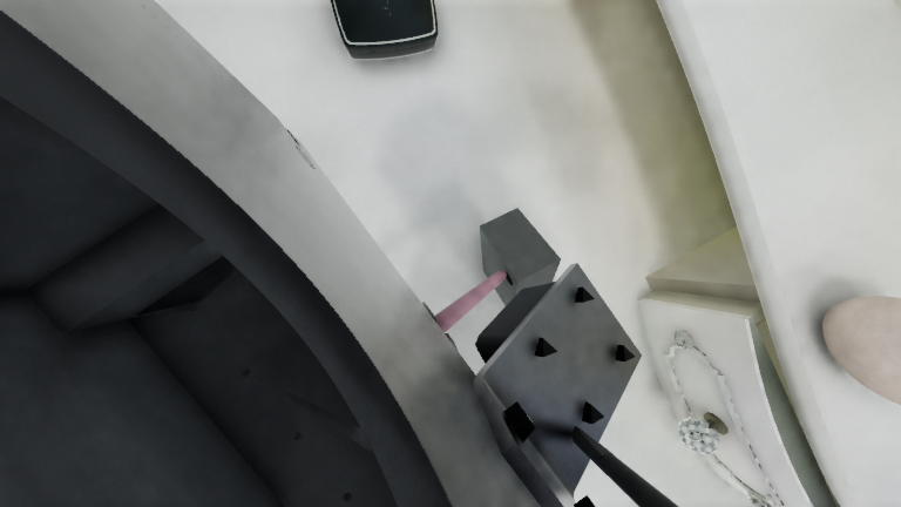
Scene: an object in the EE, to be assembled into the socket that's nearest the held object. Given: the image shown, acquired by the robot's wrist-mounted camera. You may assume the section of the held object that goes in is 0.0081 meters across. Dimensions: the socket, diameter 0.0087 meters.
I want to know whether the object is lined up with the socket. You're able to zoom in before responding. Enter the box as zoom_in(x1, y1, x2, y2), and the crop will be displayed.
zoom_in(430, 250, 550, 370)
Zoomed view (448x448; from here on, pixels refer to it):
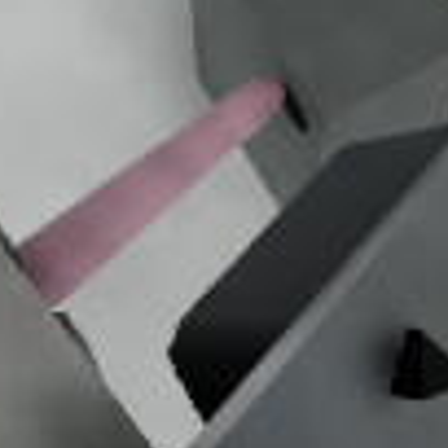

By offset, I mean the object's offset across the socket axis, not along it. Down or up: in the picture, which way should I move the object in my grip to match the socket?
down

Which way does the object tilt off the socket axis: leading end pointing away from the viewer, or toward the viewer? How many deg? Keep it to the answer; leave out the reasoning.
Away, 1°

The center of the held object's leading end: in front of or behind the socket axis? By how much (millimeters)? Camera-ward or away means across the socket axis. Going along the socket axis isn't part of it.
Hard to tell from this view: somewhere between 10.0 mm in front and 2.0 mm behind. A closer look or another angle would help.

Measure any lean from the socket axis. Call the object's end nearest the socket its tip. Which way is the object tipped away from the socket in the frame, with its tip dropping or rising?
rising

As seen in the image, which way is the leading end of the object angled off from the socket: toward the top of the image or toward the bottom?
top
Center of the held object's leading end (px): (278, 83)
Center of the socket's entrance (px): (292, 106)
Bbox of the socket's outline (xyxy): [276, 80, 307, 132]
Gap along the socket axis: 1.2 mm
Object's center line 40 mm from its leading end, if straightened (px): (36, 206)
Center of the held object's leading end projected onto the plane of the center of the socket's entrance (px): (285, 80)
